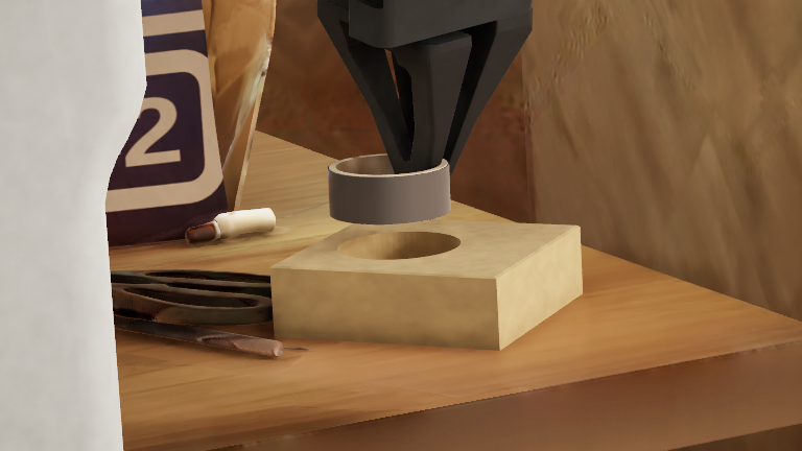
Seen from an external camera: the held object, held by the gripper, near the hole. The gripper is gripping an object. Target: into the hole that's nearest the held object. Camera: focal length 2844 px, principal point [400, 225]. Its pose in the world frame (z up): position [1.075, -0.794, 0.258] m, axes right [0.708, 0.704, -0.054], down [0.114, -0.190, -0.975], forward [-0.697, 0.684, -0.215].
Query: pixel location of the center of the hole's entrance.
[399, 245]

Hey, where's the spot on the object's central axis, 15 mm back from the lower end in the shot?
[388, 172]

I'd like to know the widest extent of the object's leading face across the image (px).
120 px

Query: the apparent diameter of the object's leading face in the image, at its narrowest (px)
25 px

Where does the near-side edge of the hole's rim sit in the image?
[400, 259]

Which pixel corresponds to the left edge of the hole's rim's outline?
[337, 248]

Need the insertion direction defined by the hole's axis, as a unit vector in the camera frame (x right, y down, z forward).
[0.05, 0.97, 0.22]

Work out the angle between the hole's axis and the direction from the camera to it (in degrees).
77.2°

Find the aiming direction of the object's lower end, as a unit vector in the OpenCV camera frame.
[0.04, 0.98, 0.21]

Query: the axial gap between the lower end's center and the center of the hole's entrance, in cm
1.11 cm

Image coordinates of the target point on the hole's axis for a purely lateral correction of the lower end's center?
[397, 215]

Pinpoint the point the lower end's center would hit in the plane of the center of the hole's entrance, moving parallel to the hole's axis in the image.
[391, 242]

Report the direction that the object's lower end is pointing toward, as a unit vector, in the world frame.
[-0.01, -0.01, -1.00]

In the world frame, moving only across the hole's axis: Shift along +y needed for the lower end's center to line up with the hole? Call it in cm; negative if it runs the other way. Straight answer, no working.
-0.24

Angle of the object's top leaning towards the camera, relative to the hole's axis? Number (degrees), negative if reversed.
-0.3

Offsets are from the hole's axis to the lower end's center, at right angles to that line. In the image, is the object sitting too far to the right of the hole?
No

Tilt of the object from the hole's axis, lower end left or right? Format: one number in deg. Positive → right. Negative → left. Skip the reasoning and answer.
-0.9

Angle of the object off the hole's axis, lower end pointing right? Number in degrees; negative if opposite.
-0.9

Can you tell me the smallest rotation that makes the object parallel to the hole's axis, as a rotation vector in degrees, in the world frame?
[1, 0, 0]

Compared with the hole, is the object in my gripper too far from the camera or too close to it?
It's too far from the camera.

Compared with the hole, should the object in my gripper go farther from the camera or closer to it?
It should go closer to the camera.
